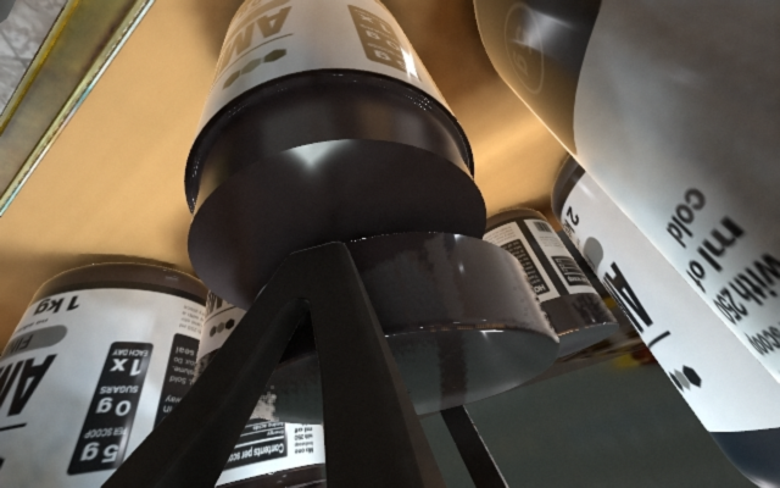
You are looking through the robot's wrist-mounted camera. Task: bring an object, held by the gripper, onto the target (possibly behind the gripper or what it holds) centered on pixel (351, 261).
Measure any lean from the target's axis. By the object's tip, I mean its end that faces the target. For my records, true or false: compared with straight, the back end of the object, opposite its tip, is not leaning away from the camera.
True
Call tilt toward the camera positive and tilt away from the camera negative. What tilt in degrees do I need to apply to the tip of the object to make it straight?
+2°
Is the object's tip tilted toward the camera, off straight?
No.
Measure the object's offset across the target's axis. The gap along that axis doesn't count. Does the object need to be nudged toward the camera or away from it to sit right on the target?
Toward it
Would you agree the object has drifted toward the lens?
No
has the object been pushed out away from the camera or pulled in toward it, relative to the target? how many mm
pushed out away from the camera, 25.6 mm
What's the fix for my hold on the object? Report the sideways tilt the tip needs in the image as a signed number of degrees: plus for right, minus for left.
-4°
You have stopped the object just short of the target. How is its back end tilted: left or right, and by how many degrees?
Left, 4°
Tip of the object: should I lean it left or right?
Left.
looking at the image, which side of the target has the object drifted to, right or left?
right
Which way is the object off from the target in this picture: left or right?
right
